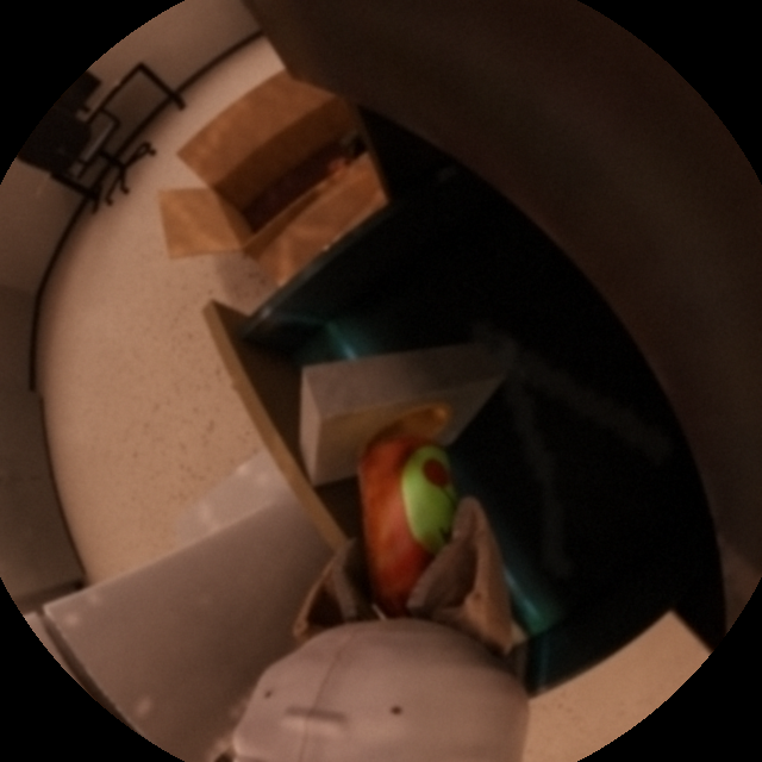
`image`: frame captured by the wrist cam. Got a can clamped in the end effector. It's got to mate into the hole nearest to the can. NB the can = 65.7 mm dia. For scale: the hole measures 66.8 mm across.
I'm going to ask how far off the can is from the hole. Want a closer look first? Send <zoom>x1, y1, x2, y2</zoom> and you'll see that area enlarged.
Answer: <zoom>250, 330, 500, 580</zoom>
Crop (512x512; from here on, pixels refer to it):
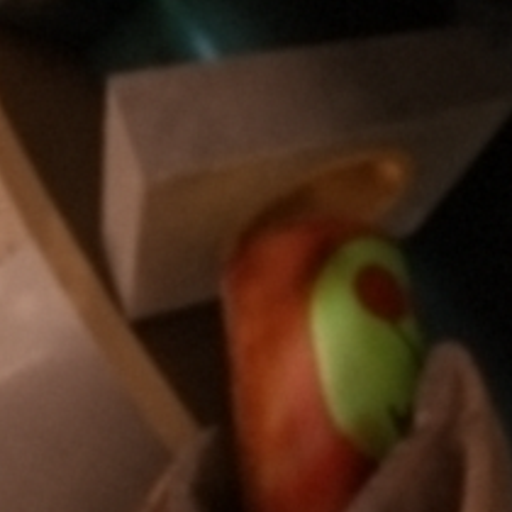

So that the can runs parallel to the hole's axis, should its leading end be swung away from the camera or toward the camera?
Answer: toward

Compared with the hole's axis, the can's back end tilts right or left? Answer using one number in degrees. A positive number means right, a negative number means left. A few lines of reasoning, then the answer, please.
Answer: Leading end at (308, 251)
50 mm back along its center line: (332, 376)
If it were straight, that would be at (368, 371)
The difference has a component of 33.1 px left
At about 2.98 px/mm, that's 33.1 / 2.98 = 11.1 mm
Its back end leans asin(11.1 / 50) = 13° that way, so its leading end points right
=> -13
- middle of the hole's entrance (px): (320, 216)
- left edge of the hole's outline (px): (239, 256)
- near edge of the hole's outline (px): (305, 182)
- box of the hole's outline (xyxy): [235, 160, 400, 262]
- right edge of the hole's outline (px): (400, 174)
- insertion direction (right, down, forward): [-0.39, -0.75, 0.53]
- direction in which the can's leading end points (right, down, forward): [-0.12, -0.69, 0.71]
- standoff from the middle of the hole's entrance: 8.5 mm
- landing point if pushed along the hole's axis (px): (298, 232)
